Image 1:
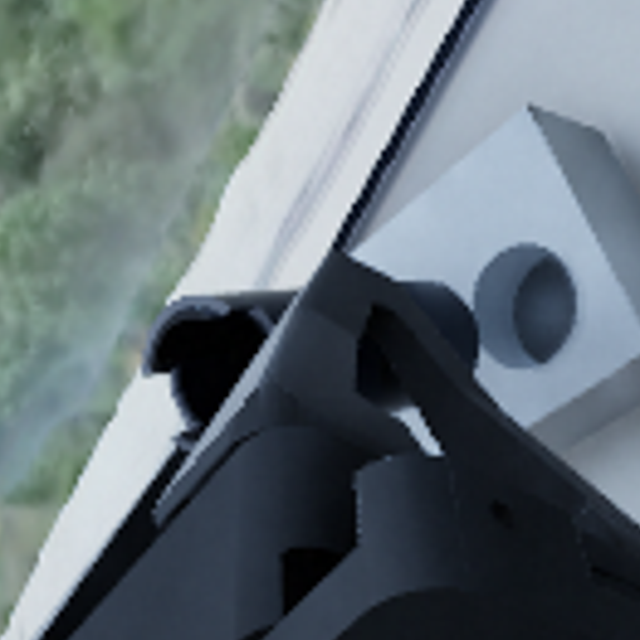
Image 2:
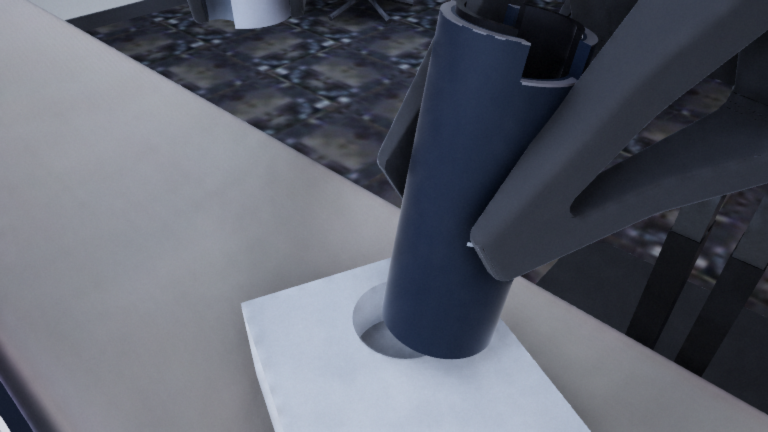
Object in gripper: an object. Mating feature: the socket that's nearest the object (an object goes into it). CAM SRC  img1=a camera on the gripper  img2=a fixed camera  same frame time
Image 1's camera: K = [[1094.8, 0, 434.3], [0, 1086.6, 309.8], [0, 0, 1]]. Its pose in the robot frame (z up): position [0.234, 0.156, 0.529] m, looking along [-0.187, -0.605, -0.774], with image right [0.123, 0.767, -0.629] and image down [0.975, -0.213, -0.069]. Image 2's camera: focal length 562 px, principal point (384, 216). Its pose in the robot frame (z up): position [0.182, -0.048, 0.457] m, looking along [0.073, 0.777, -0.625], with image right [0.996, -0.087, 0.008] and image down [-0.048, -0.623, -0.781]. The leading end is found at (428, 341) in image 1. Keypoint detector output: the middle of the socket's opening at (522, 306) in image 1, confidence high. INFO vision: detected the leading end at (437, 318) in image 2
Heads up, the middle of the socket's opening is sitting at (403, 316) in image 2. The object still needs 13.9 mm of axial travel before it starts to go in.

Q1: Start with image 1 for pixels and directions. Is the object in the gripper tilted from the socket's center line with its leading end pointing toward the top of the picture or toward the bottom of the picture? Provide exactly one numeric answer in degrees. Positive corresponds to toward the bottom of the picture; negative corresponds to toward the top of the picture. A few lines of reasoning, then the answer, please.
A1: Leading end at (428, 341)
50 mm back along its center line: (249, 368)
If it were straight, that would be at (223, 326)
The difference has a component of 38.2 px toward the bottom of the picture
At about 6.48 px/mm, that's 38.2 / 6.48 = 5.9 mm
Its back end leans asin(5.9 / 50) = 7° that way, so its leading end points toward the top of the picture
Answer: -7
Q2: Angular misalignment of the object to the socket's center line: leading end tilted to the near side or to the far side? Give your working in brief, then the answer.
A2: If it were straight, the object would be seen about 39° from end-on
It's seen about 33° from end-on
Its back end leans 39 - 33 = 6° to the near side, so its leading end points to the far side
Answer: Far side
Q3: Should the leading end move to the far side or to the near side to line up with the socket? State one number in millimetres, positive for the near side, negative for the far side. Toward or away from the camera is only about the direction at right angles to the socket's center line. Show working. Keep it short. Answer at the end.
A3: Image 1: leading end at (428, 341), socket at (522, 306)
Image 2: leading end at (437, 318), socket at (403, 316)
Let g be the gap along the axis, d the offset away from image 1's camera, and s the offset downward in image 1
s ≈ 8.5 mm
In image 1 it looks 16.8 mm out along the axis: 0.57 g + 0.82 d - 0.03 s = 16.8
In image 2 it looks 0.0 mm out along the axis: 0.66 g - 0.75 d - 0.1 s = 0.0
Solving: g = 13.9 mm, d = 11.1 mm
Answer: 11.1
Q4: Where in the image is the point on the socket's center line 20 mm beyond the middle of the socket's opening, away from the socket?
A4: (459, 298)
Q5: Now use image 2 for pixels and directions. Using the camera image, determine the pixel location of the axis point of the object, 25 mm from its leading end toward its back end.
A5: (464, 218)
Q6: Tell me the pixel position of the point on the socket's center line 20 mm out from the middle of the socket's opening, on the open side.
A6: (406, 255)
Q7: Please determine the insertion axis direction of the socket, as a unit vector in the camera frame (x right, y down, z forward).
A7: [-0.01, 0.78, 0.63]
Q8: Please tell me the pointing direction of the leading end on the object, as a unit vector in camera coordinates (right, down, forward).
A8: [-0.15, 0.83, 0.54]
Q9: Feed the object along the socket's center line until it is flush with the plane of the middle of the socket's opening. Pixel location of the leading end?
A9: (433, 360)
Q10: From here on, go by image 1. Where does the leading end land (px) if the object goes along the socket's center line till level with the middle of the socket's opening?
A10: (472, 344)
